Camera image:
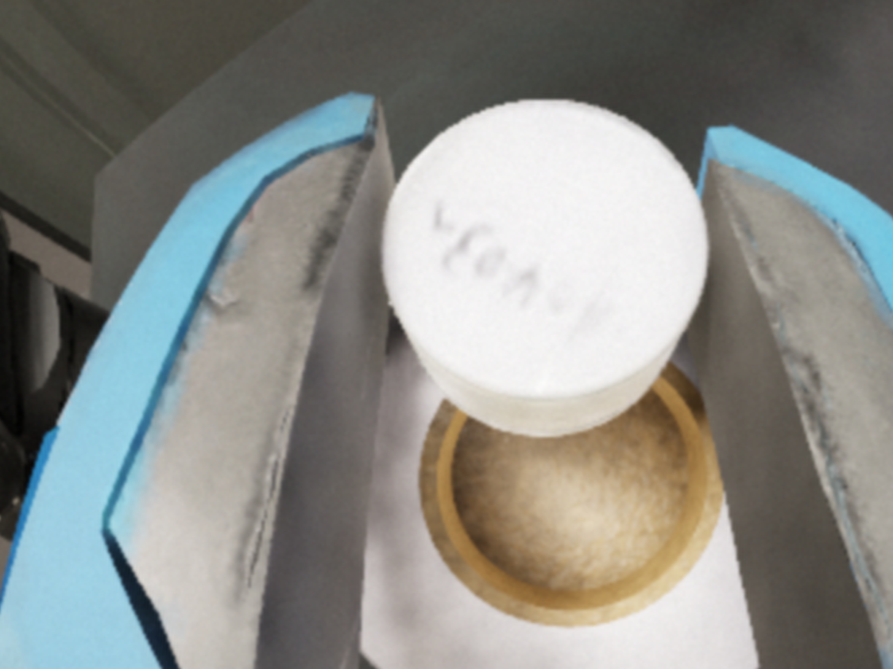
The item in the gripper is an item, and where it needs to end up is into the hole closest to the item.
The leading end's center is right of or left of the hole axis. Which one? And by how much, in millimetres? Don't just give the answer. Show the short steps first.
Leading end at [544, 299], hole at [573, 479]
Gap along the axis ≈ 6.2 mm
Pushed straight in, it lands at [544, 307]
Its miss has a component of 27.2 px left
Scale that way ≈ 6.52 px/mm
Offset = 27.2 / 6.52 = 4.2 mm
Answer: left, 4.2 mm

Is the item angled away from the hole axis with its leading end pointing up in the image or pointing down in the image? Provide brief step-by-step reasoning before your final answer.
Leading end at [544, 299]
20 mm back along its center line: [544, 244]
If it were straight, that would be at [541, 261]
The difference has a component of 16.9 px up in the image
At about 8.03 px/mm, that's 16.9 / 8.03 = 2.1 mm
Its back end leans asin(2.1 / 20) = 6° that way, so its leading end points down in the image
Answer: down

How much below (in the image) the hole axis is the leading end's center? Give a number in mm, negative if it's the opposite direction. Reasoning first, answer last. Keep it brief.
Leading end at [544, 299], hole at [573, 479]
Gap along the axis ≈ 6.2 mm
Pushed straight in, it lands at [544, 307]
Its miss has a component of 173.0 px up in the image
Scale that way ≈ 6.44 px/mm
Offset = 173.0 / 6.44 = 26.9 mm
Answer: -26.9
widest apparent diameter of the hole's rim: 271 px
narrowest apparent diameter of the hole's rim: 262 px
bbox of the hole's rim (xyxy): [437, 345, 707, 610]
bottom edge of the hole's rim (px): [573, 610]
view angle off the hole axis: 4 degrees
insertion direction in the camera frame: [0.05, 0.32, 0.95]
